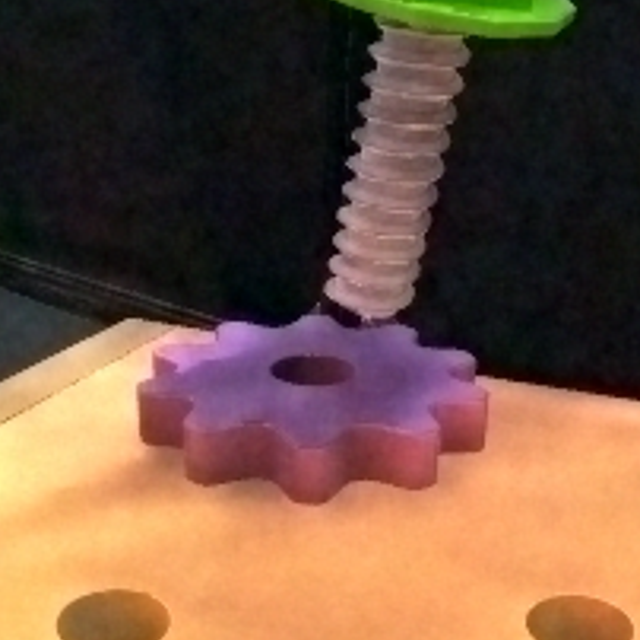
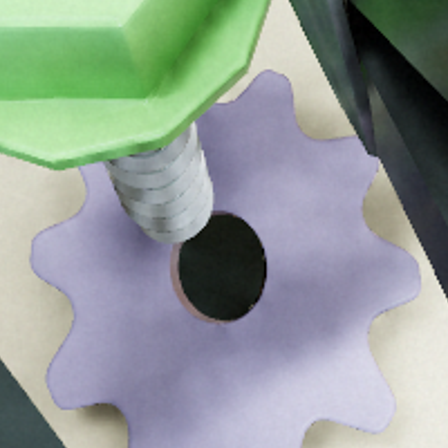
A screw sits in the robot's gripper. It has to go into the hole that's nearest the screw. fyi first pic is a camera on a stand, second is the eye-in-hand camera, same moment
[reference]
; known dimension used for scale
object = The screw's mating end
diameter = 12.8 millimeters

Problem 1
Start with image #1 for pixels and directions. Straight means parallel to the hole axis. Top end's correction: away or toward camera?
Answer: away
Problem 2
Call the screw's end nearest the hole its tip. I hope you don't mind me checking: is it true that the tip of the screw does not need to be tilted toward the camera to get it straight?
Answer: No
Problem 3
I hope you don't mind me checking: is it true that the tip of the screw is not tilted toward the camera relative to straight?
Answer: Yes
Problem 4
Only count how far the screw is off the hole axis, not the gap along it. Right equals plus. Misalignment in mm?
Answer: 6.9 mm
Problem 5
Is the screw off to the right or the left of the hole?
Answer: It's off to the right.
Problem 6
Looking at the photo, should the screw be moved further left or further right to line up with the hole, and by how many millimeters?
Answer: Further left, 6.9 mm
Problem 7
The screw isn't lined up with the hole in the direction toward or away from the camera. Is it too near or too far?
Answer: Too near
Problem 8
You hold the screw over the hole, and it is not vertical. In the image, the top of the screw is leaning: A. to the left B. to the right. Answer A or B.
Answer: B
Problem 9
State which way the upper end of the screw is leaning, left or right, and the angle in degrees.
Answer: Right, 8 degrees
